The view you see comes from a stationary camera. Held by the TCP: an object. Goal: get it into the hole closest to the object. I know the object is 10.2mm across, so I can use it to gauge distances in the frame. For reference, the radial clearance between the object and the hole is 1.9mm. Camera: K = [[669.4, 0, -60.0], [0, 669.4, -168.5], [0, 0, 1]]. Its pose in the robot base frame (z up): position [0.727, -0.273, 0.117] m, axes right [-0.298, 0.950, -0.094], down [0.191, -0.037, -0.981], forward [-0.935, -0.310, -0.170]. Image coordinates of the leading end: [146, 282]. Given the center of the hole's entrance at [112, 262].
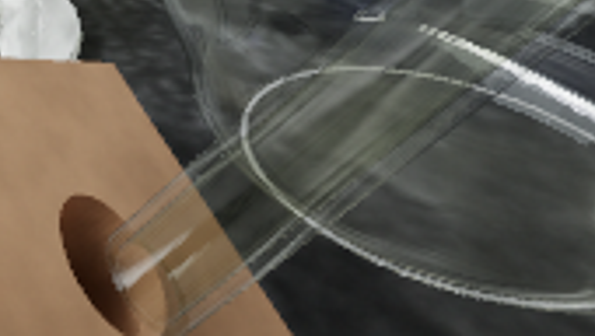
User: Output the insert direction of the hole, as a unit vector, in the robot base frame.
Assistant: [0.00, -0.70, -0.72]

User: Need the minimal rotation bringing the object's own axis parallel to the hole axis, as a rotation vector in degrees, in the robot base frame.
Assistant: [-3, 0, 0]

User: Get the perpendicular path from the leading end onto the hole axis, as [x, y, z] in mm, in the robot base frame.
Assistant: [0.2, -2.6, 2.5]

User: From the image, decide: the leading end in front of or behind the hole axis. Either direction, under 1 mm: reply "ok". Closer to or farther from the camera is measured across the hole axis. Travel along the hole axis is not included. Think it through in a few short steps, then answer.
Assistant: Leading end at [146, 282], hole at [112, 262]
Gap along the axis ≈ 0.9 mm
Pushed straight in, it lands at [140, 287]
Its miss has a component of 10.7 px away from the viewer
Scale that way ≈ 5.31 px/mm
Offset = 10.7 / 5.31 = 2.0 mm
Final answer: behind

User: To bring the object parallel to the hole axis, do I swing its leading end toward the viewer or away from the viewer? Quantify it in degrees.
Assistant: toward, 2°

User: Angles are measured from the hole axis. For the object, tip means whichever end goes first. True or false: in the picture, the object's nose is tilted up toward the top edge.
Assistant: False

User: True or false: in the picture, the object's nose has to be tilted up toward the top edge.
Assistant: True

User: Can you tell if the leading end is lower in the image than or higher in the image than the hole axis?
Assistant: lower

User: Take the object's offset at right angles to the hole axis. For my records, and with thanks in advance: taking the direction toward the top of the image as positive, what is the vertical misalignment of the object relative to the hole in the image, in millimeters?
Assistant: -3.0 mm
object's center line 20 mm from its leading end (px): [290, 163]
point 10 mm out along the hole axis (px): [183, 209]
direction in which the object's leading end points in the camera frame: [-0.55, 0.77, 0.33]
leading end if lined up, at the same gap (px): [118, 258]
